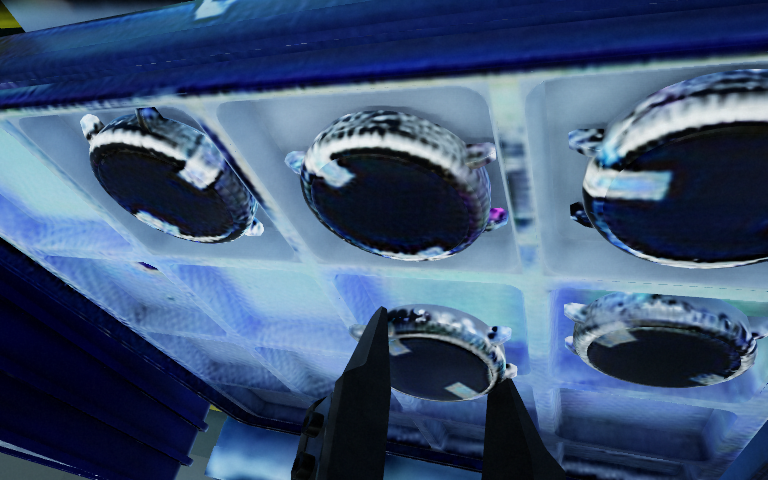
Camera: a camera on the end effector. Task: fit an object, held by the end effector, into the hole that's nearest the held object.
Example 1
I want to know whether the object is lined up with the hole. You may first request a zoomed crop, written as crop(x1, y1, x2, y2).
crop(280, 60, 700, 480)
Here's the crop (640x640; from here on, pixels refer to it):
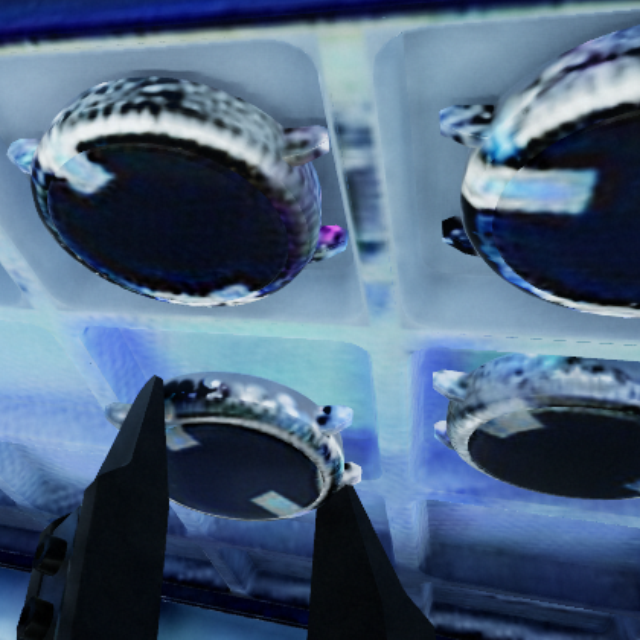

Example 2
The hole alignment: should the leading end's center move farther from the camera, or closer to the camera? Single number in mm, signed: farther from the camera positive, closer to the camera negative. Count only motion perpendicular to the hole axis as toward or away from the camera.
0.7

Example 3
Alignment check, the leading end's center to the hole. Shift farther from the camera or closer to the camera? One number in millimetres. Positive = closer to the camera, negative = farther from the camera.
-0.7

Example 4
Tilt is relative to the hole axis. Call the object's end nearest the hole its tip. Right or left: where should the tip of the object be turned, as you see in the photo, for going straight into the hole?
right

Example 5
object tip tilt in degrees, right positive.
-4

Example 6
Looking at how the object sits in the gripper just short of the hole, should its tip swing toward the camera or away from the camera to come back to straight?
Its tip should swing 8° toward the camera.

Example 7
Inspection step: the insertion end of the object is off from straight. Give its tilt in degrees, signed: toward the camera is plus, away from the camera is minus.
-8°
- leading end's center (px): (235, 424)
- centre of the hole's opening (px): (239, 410)
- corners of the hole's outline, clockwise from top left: (68, 323), (371, 345), (385, 485), (151, 453)
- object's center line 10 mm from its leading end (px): (229, 466)
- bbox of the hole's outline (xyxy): [68, 323, 385, 485]
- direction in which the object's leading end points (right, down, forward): [0.18, -0.72, 0.67]
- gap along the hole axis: 3.7 mm
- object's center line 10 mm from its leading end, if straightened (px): (226, 468)
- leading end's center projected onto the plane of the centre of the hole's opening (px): (238, 409)
